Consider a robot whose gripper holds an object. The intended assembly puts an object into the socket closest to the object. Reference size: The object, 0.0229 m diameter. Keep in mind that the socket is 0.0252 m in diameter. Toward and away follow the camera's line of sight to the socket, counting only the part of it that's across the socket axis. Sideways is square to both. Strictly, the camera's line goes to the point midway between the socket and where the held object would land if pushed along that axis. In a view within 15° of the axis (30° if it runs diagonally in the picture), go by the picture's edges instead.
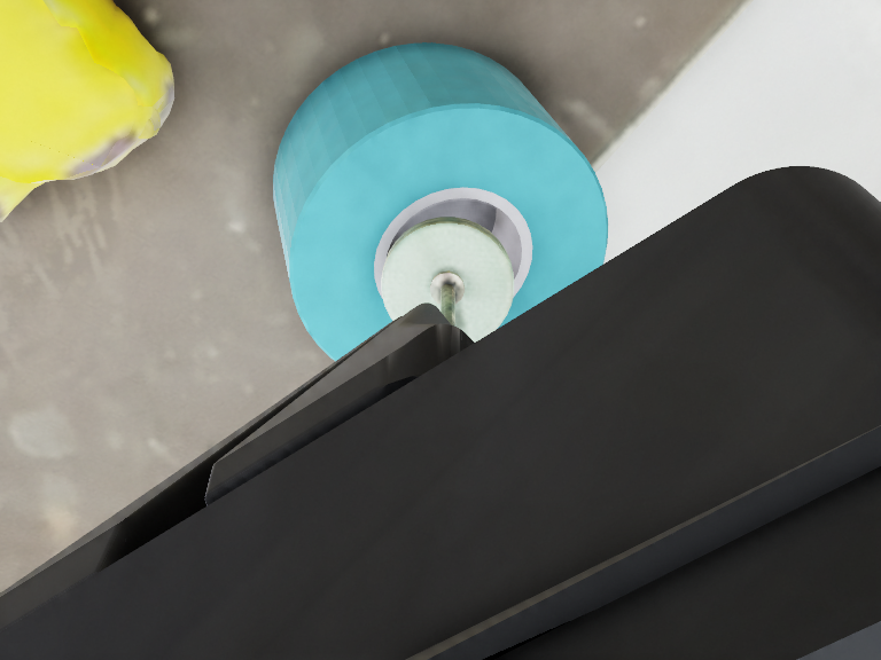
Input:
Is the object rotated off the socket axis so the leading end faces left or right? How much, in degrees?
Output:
Right, 8°
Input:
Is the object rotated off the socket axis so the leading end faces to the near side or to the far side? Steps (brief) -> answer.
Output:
Leading end at (448, 279)
10 mm back along its center line: (446, 296)
If it were straight, that would be at (462, 310)
The difference has a component of 16.5 px to the near side
At about 4.89 px/mm, that's 16.5 / 4.89 = 3.4 mm
Its tail end leans asin(3.4 / 10) = 20° that way, so its leading end points to the far side
So: Far side
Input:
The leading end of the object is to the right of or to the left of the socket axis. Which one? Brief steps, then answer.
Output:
Leading end at (448, 279), socket at (454, 262)
Gap along the axis ≈ 4.5 mm
Pushed straight in, it lands at (442, 266)
Its miss has a component of 13.2 px left
Scale that way ≈ 5.57 px/mm
Offset = 13.2 / 5.57 = 2.4 mm
So: Left
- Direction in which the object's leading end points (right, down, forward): [0.04, -0.33, 0.94]
